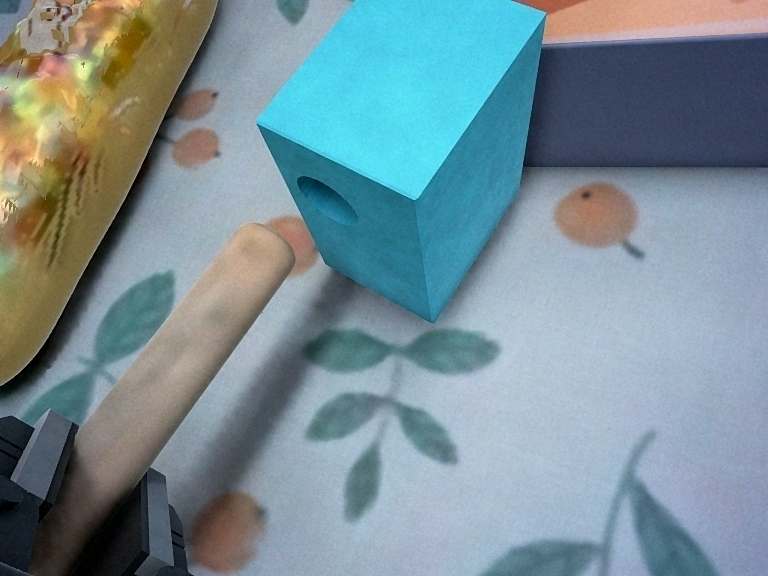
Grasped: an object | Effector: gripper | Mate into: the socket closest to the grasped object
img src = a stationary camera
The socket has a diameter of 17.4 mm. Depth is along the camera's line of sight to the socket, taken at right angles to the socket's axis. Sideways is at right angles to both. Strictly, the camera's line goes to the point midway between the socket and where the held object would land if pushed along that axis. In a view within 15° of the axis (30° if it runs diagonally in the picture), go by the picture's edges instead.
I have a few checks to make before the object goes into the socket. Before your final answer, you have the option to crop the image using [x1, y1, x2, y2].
[90, 130, 400, 440]
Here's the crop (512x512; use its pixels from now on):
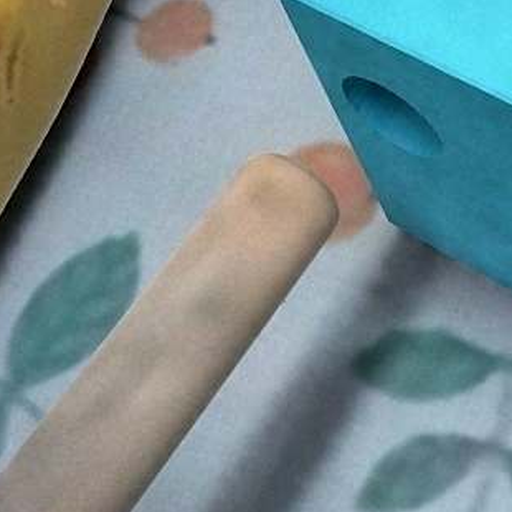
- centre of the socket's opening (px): x=392, y=119
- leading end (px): x=307, y=172
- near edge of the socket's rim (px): x=406, y=102
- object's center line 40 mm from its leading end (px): x=131, y=406
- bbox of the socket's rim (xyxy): [342, 76, 444, 158]
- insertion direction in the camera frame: [0.54, -0.80, 0.27]
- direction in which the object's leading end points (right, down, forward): [0.51, -0.79, 0.33]
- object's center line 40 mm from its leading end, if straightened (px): x=129, y=405
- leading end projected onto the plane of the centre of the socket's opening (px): x=355, y=110
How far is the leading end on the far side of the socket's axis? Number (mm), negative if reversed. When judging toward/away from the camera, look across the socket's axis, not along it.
6.9
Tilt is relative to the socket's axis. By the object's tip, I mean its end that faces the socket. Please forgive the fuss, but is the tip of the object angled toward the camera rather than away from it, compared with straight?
No
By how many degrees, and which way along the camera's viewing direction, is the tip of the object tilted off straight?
4° away from the camera
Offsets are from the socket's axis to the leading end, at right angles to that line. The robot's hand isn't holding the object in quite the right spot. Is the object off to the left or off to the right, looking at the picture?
It's off to the left.
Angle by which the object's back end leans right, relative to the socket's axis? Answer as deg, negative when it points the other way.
0
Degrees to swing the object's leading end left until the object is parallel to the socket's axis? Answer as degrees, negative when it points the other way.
0
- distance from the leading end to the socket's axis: 8.5 mm
